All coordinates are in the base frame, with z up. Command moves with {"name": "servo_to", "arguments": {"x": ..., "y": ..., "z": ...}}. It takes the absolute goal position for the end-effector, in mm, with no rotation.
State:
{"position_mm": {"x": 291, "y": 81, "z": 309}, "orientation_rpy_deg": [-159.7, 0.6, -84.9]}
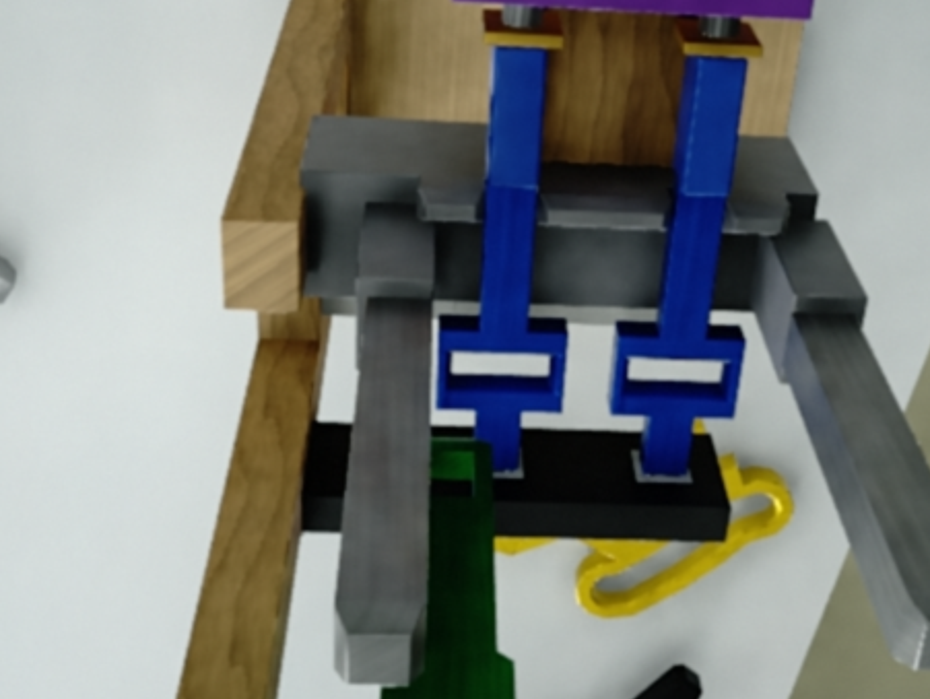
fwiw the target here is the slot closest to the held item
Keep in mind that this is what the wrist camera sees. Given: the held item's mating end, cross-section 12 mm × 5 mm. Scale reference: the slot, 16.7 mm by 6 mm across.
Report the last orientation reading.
[-159.7, 0.6, -84.9]
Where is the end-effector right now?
{"x": 291, "y": 81, "z": 309}
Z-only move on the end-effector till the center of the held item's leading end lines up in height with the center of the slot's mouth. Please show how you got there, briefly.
Now at {"x": 291, "y": 81, "z": 309}
Move by {"x": 0, "y": 0, "z": -22}
x: 291 + 0 = 291
y: 81 + 0 = 81
z: 309 - 22 = 287
Final answer: {"name": "servo_to", "arguments": {"x": 291, "y": 81, "z": 287}}
